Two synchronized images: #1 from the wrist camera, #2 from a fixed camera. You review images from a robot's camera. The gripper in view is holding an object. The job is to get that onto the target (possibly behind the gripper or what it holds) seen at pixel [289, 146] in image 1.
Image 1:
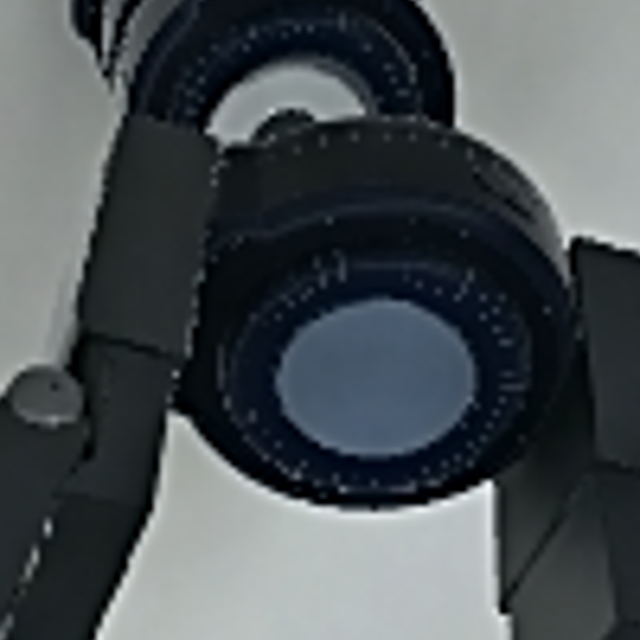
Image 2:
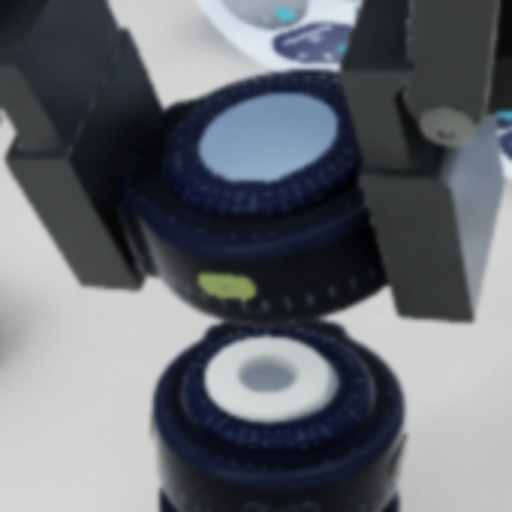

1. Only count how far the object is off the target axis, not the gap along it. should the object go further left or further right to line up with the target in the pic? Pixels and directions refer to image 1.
further left
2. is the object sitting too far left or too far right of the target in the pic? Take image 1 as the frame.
too far right
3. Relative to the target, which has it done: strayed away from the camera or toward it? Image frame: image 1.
away
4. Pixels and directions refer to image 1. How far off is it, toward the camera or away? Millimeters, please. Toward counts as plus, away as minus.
-2.0 mm
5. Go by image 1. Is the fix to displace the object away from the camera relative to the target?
No
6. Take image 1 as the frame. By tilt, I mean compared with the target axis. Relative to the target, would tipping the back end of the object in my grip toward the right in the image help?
Yes
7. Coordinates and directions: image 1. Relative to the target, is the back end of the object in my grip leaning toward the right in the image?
No
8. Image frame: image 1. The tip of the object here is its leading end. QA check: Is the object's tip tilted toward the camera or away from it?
The tip is tilted 4.5° toward the camera.
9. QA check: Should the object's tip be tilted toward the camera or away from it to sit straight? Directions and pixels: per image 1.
The tip should be tilted 4.5° away from the camera.
